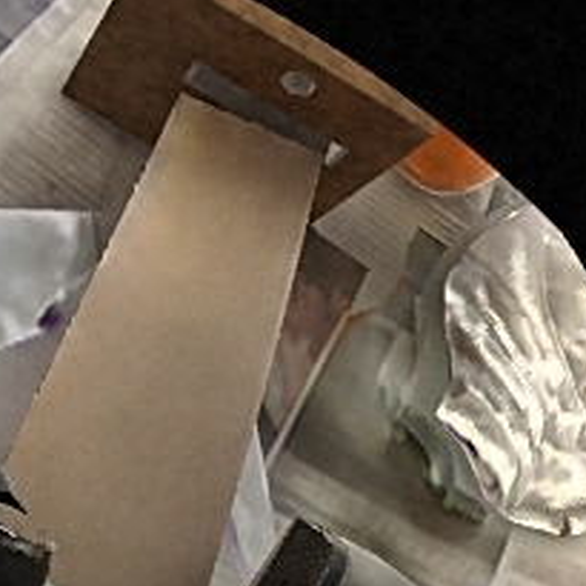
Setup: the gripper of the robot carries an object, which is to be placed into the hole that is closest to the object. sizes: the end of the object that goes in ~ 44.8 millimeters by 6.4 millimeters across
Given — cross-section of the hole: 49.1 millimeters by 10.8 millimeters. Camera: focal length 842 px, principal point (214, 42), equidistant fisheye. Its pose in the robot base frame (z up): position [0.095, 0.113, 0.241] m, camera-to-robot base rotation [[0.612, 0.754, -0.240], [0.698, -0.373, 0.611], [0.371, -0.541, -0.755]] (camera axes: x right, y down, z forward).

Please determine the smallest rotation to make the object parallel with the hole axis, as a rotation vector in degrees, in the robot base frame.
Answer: [12, 6, 1]
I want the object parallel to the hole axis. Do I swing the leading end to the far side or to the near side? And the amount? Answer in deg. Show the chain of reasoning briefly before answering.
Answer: Leading end at (250, 129)
50 mm back along its center line: (206, 256)
If it were straight, that would be at (190, 276)
The difference has a component of 20.1 px to the near side
At about 1.77 px/mm, that's 20.1 / 1.77 = 11.4 mm
Its back end leans asin(11.4 / 50) = 13° that way, so its leading end points to the far side
Final answer: 13° to the near side
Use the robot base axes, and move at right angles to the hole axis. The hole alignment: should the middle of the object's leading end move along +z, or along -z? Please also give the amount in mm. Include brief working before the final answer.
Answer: Move right ≈ 2.7 mm, along [0.86, 0.46, 0.21]
Move to the far side ≈ 2.7 mm, along [0.19, 0.10, -0.98]
z: 2.7 × 0.21 + 2.7 × -0.98 = -2.1 mm
Final answer: 2.1 mm -z
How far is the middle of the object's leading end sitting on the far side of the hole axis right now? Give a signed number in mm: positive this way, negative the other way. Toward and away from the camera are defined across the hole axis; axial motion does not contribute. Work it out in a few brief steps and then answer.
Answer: Leading end at (250, 129), hole at (265, 116)
Gap along the axis ≈ 8.8 mm
Pushed straight in, it lands at (259, 107)
Its miss has a component of 5.7 px to the near side
Scale that way ≈ 2.08 px/mm
Offset = 5.7 / 2.08 = 2.7 mm
Final answer: -2.7
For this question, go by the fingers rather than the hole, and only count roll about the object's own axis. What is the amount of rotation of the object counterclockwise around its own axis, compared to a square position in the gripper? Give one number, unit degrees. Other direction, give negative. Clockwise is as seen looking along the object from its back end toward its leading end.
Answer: 2
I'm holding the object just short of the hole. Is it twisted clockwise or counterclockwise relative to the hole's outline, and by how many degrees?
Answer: Counterclockwise, 9 degrees.
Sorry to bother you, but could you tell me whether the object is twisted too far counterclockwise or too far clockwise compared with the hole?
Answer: Counterclockwise
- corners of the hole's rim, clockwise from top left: (201, 64), (343, 148), (324, 163), (187, 82)
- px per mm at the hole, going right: 3.4
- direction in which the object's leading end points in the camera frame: [0.24, -0.54, 0.81]
